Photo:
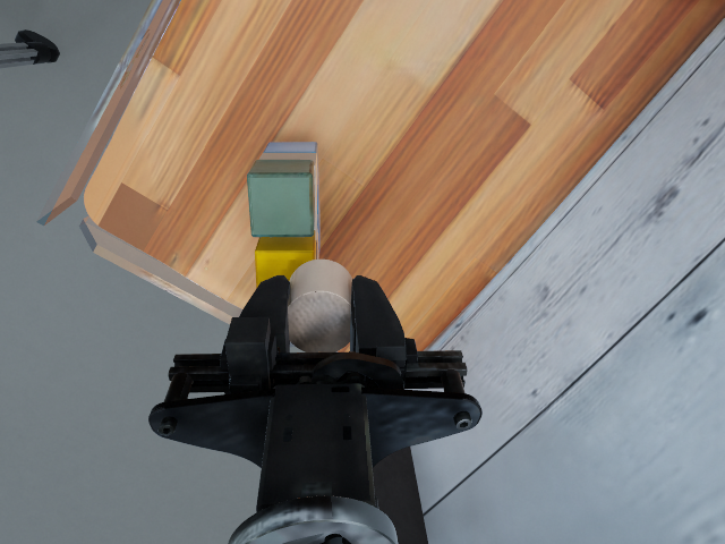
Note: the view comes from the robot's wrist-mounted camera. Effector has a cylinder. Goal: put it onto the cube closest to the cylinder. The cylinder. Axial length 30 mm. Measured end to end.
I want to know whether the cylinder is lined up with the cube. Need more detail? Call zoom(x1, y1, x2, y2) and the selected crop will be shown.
zoom(190, 190, 420, 420)
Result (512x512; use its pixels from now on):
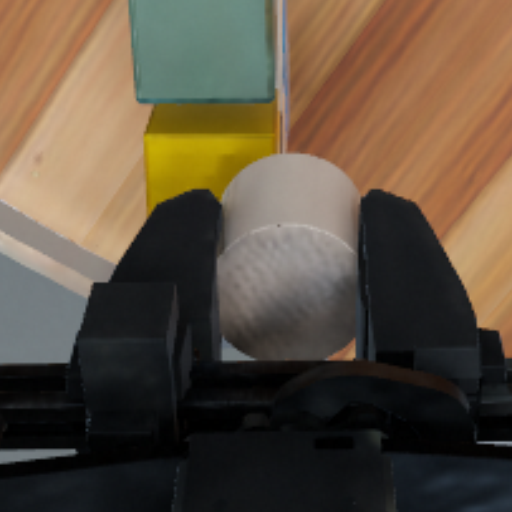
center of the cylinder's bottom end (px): (292, 218)
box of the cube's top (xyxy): [140, 134, 277, 253]
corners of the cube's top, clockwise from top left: (140, 134), (276, 135), (277, 253), (147, 252)
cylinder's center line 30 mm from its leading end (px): (289, 297)
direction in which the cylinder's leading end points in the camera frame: [-0.06, -0.43, 0.90]
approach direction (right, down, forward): [-0.05, -0.42, 0.90]
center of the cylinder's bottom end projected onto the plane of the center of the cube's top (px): (294, 171)

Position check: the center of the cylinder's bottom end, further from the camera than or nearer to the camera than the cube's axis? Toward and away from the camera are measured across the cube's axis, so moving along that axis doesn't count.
nearer

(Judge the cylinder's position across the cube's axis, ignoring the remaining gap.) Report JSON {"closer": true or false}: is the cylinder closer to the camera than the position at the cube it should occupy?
{"closer": true}

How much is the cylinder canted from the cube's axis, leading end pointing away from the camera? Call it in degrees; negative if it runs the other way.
0
